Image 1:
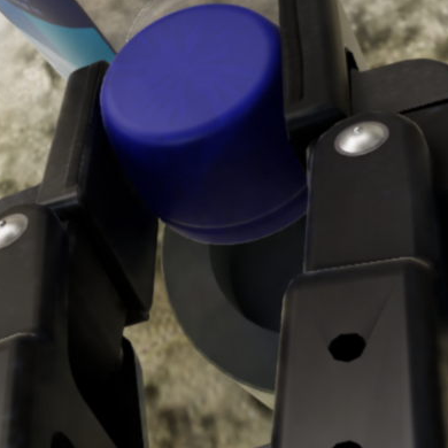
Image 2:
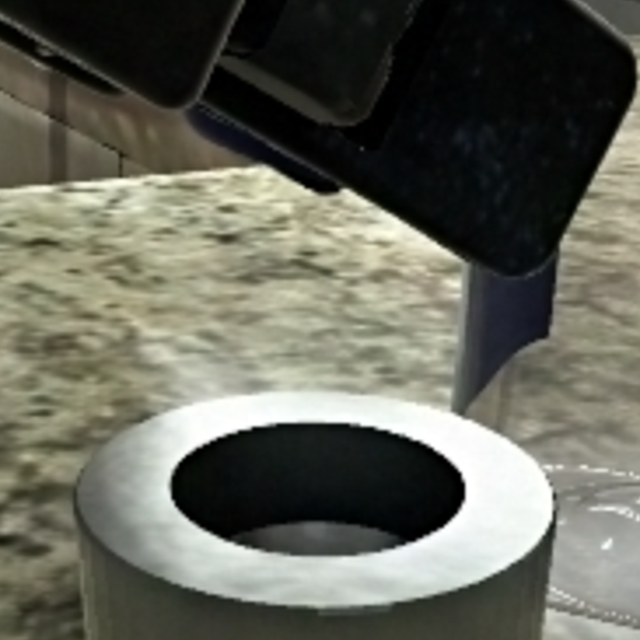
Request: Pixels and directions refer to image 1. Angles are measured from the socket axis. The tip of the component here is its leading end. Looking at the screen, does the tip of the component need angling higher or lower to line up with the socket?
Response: Higher

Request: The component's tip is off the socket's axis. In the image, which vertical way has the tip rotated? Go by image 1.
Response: Down

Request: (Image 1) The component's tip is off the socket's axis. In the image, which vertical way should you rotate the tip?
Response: Up

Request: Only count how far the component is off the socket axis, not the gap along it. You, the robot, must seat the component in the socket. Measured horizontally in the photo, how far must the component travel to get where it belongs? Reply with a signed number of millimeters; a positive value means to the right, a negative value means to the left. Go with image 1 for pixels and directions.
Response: +0.9 mm

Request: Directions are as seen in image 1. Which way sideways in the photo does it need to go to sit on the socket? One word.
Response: right

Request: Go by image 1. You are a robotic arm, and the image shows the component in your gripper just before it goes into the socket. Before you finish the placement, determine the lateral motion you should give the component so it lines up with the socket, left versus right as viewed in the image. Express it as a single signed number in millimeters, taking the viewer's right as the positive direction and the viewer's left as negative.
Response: +0.9 mm

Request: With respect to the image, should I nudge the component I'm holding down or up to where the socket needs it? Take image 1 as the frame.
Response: down

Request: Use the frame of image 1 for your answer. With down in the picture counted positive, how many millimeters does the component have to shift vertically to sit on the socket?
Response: 1.5 mm

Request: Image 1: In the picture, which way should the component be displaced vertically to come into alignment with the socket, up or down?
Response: Down

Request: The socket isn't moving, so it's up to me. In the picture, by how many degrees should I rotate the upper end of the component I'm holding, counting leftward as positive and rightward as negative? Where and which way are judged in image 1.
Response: -1.9°
